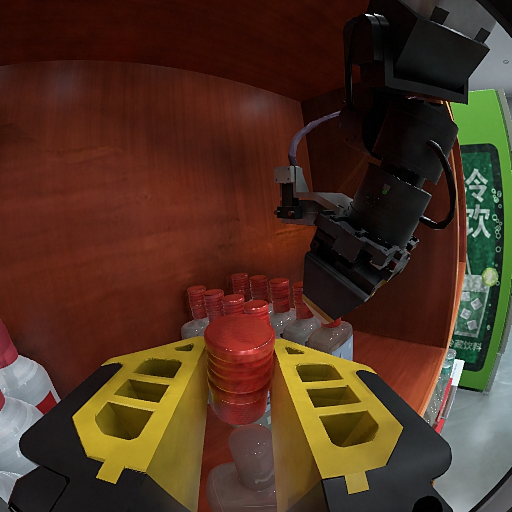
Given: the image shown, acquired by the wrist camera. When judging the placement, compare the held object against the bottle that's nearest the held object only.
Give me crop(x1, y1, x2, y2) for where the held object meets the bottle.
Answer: crop(180, 300, 370, 490)
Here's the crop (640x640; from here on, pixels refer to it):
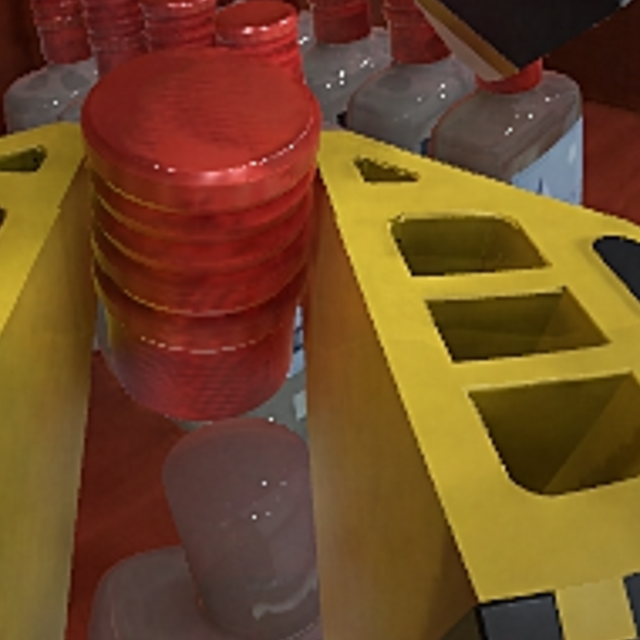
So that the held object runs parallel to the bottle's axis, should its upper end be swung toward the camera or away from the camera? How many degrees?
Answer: Away, 9 degrees
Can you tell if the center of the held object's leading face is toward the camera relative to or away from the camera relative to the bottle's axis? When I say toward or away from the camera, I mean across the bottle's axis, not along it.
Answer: Away
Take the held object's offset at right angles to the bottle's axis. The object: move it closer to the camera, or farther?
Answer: Closer
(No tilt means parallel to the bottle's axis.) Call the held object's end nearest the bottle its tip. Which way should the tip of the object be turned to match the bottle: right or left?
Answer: Right
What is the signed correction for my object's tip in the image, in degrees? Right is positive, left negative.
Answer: 7°
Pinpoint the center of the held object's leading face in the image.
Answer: (201, 354)
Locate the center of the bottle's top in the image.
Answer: (236, 468)
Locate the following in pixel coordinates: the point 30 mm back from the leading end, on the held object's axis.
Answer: (200, 157)
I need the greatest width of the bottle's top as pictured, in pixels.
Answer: 151 px
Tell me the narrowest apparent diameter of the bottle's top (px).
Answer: 106 px
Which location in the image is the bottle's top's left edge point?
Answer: (161, 480)
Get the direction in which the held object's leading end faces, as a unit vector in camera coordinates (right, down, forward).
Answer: [-0.03, 0.95, 0.30]
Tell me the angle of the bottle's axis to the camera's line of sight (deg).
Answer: 40 degrees
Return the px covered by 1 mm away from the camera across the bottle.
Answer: 5.8
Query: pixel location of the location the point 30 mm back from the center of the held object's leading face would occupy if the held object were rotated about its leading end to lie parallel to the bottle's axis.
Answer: (159, 136)
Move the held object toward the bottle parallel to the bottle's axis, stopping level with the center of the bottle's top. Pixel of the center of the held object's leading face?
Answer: (221, 445)
